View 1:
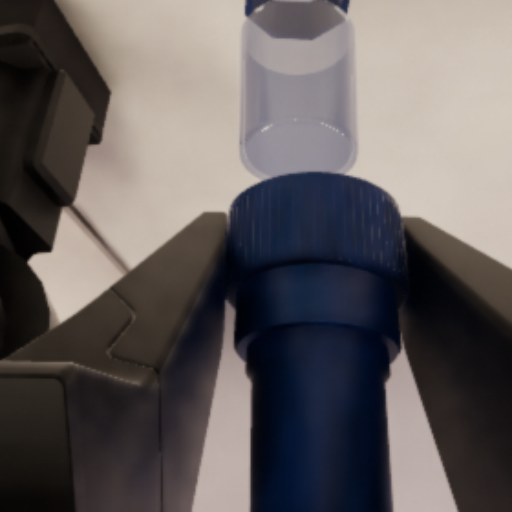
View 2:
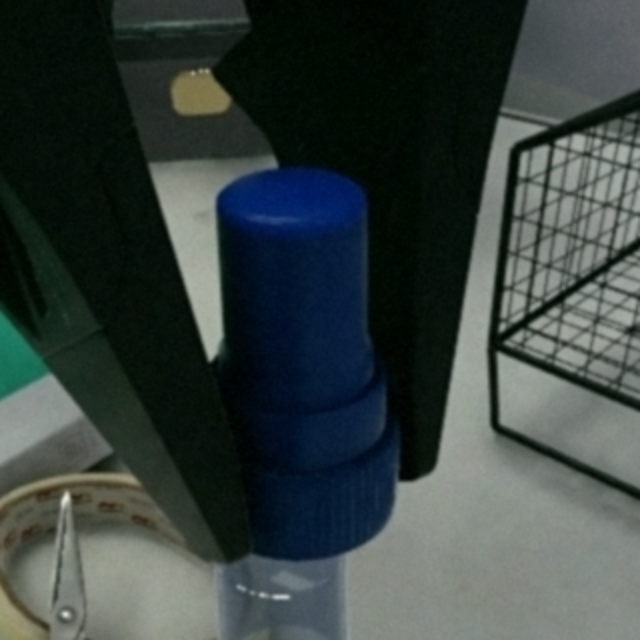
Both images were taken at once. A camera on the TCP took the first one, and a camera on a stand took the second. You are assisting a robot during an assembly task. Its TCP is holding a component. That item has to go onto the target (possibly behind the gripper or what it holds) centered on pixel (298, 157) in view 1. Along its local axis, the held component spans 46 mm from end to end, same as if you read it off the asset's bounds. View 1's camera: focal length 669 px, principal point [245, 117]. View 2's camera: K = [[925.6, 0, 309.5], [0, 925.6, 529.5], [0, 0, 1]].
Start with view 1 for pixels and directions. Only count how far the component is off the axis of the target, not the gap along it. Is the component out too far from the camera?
Yes
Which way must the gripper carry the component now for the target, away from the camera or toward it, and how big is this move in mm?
Toward the camera, 2 mm.
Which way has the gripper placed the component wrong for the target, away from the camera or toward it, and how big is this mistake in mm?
Away from the camera, 2 mm.
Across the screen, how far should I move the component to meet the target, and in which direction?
2 mm to the left
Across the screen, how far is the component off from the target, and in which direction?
2 mm to the right
